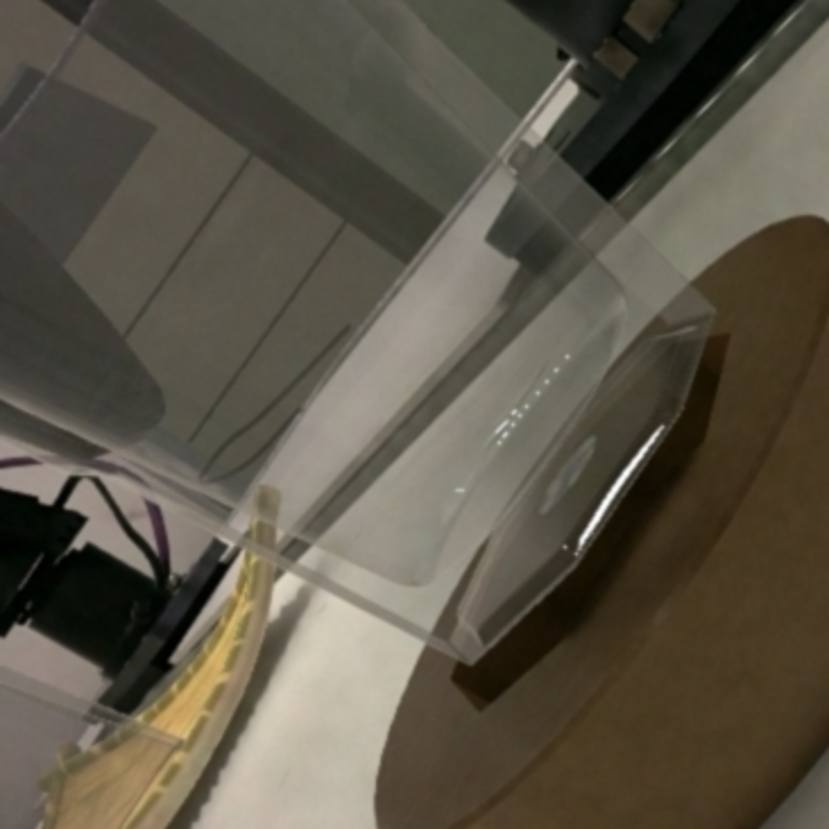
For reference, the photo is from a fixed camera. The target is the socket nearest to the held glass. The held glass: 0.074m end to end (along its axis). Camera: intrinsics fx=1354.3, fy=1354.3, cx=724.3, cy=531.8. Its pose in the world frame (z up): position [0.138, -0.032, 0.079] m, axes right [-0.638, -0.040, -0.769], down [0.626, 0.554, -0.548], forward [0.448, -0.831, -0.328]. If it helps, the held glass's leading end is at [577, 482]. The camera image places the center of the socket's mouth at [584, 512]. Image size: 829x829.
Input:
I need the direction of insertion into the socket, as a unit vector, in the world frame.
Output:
[0.00, 0.00, -1.00]
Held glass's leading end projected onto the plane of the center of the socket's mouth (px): [601, 498]
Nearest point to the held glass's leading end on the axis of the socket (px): [561, 496]

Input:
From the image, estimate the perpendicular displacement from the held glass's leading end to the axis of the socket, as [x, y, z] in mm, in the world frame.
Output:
[3.3, -0.8, 0.0]

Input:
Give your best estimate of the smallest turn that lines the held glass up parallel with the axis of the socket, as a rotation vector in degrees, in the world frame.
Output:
[-2, 0, 0]

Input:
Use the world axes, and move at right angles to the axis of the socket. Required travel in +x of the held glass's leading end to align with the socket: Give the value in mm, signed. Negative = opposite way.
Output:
3.3

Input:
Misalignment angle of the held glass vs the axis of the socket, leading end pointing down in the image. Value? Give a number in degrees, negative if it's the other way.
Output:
1

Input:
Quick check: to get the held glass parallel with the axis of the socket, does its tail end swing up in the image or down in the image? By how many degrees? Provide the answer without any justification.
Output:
Down, 1°
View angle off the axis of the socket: 76°
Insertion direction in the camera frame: [0.77, 0.55, 0.33]

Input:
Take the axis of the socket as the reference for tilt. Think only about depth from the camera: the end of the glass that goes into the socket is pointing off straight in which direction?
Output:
Toward the camera

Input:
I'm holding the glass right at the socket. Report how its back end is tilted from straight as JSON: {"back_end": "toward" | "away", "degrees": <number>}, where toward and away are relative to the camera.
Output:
{"back_end": "away", "degrees": 2}
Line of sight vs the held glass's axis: 79°
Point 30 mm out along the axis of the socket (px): [360, 358]

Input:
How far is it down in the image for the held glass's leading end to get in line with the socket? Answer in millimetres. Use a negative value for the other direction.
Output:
2.4

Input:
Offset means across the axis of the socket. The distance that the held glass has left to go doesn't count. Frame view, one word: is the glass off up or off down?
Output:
up
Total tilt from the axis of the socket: 2°
